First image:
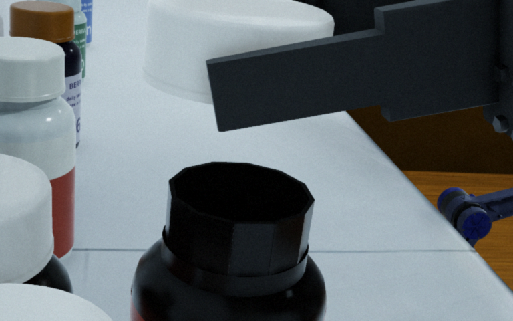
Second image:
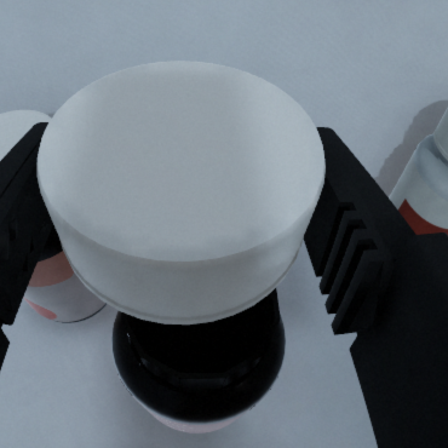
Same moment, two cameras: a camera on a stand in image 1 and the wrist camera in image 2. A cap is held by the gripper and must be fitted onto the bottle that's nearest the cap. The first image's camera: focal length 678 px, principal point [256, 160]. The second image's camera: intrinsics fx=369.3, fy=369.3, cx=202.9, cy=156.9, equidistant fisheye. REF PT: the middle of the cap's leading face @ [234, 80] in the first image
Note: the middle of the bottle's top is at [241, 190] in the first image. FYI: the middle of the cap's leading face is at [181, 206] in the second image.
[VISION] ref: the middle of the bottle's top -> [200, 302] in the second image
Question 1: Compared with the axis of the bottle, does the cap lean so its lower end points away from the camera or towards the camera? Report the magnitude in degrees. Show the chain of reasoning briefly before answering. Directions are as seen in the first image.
If it were straight, the cap would be seen about 74° from end-on
It's seen about 75° from end-on
Its top leans 75 - 74 = 1° away from the camera, so its lower end points towards the camera
Answer: 1° towards
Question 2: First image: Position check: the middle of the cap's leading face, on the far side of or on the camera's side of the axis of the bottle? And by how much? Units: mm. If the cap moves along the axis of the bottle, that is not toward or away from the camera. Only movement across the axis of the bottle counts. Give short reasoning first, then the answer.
The first image: lower end at [234, 80], bottle at [241, 190]
The second image: lower end at [181, 206], bottle at [200, 302]
Let g be the gap along the axis, d the offset away from the first image's camera, and s the offset to the right in the first image
s ≈ -5.1 mm
In the first image it looks 28.1 mm out along the axis: 0.91 g + 0.42 d + 0.01 s = 28.1
In the second image it looks -4.8 mm across the axis (right is positive): 0.99 d - 0.13 s = -4.8
Solving: g = 33.5 mm, d = -5.5 mm
Answer: 5.5 mm to the camera's side
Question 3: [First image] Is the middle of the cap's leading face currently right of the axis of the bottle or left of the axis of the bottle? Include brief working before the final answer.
Lower end at [234, 80], bottle at [241, 190]
Gap along the axis ≈ 33.5 mm
Pushed straight on, it lands at [222, 196]
Its miss has a component of 17.9 px left
Scale that way ≈ 3.54 px/mm
Offset = 17.9 / 3.54 = 5.1 mm
Answer: Left
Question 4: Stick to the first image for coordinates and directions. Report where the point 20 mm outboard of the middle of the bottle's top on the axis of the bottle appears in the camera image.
[249, 124]
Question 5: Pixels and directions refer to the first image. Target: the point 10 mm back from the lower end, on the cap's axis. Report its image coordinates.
[238, 42]
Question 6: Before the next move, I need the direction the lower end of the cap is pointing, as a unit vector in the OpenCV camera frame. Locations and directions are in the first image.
[-0.11, 0.93, 0.36]
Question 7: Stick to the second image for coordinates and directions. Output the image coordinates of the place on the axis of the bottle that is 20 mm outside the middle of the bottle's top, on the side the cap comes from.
[202, 267]
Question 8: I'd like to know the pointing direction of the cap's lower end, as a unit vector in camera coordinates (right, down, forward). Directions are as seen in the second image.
[-0.04, 0.71, 0.70]
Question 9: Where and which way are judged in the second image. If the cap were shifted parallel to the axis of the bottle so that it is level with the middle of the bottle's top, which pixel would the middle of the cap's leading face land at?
[184, 282]
